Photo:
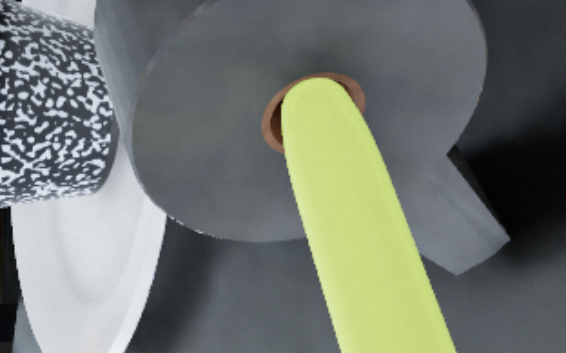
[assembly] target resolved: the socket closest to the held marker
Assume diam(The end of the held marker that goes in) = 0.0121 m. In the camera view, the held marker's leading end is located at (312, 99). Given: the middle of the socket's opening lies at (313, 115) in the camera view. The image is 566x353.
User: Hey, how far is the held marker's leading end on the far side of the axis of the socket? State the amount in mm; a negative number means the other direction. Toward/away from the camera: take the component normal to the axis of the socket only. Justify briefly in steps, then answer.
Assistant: Leading end at (312, 99), socket at (313, 115)
Gap along the axis ≈ 4.7 mm
Pushed straight in, it lands at (301, 76)
Its miss has a component of 40.2 px toward the camera
Scale that way ≈ 5.05 px/mm
Offset = 40.2 / 5.05 = 8.0 mm
Final answer: -8.0
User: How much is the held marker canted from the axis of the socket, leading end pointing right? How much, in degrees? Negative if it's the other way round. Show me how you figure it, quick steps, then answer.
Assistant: Leading end at (312, 99)
30 mm back along its center line: (370, 271)
If it were straight, that would be at (389, 262)
The difference has a component of 21.2 px left
At about 8.37 px/mm, that's 21.2 / 8.37 = 2.5 mm
Its tail end leans asin(2.5 / 30) = 5° that way, so its leading end points right
Final answer: 5
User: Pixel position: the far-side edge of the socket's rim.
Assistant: (327, 143)
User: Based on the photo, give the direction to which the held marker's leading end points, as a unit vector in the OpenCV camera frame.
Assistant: [-0.23, -0.79, 0.57]
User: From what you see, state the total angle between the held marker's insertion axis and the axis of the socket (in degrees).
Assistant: 5
